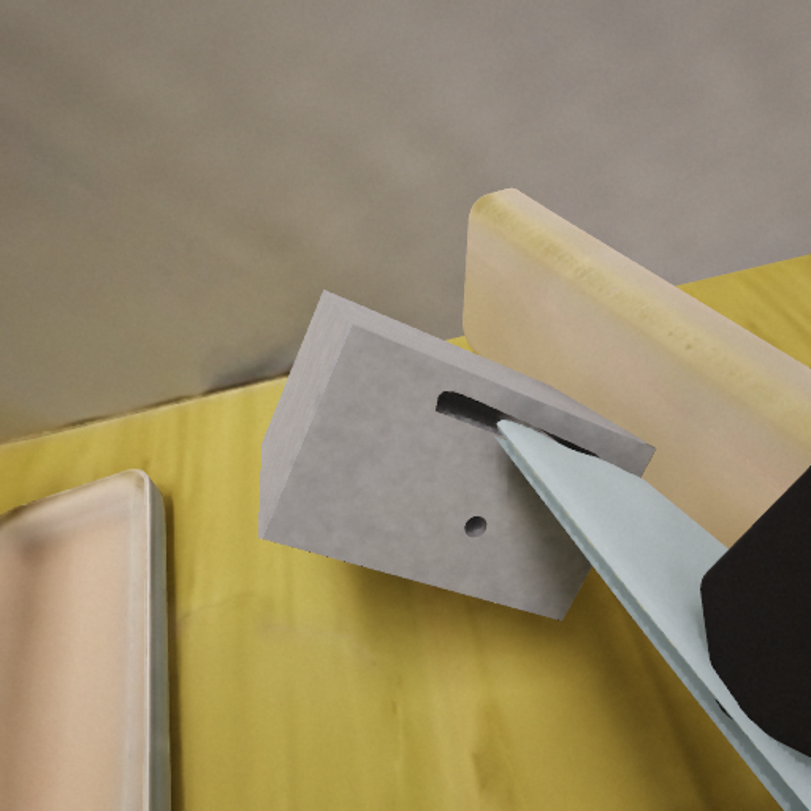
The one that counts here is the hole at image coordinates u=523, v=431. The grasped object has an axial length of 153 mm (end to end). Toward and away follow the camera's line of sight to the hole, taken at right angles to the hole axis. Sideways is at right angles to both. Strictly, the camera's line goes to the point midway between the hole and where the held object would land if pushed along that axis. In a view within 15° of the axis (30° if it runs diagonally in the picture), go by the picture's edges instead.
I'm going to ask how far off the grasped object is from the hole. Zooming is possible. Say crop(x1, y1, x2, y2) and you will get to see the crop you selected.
crop(360, 240, 760, 640)
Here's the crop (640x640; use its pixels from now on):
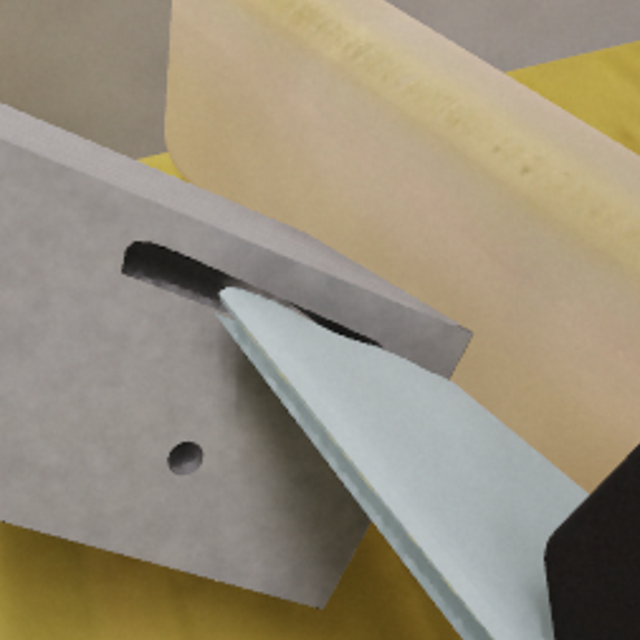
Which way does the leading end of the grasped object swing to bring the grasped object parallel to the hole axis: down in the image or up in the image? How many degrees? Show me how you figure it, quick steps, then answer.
Leading end at (343, 343)
30 mm back along its center line: (465, 462)
If it were straight, that would be at (475, 446)
The difference has a component of 19.4 px down in the image
At about 9.2 px/mm, that's 19.4 / 9.2 = 2.1 mm
Its rear end leans asin(2.1 / 30) = 4° that way, so its leading end points up in the image
Answer: down, 4°
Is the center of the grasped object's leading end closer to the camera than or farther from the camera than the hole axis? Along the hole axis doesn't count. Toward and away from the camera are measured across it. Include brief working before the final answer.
Leading end at (343, 343), hole at (261, 305)
Gap along the axis ≈ 5.2 mm
Pushed straight in, it lands at (326, 330)
Its miss has a component of 65.6 px farther from the camera
Scale that way ≈ 6.05 px/mm
Offset = 65.6 / 6.05 = 10.8 mm
Answer: farther
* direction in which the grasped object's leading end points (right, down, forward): [-0.18, -0.36, 0.92]
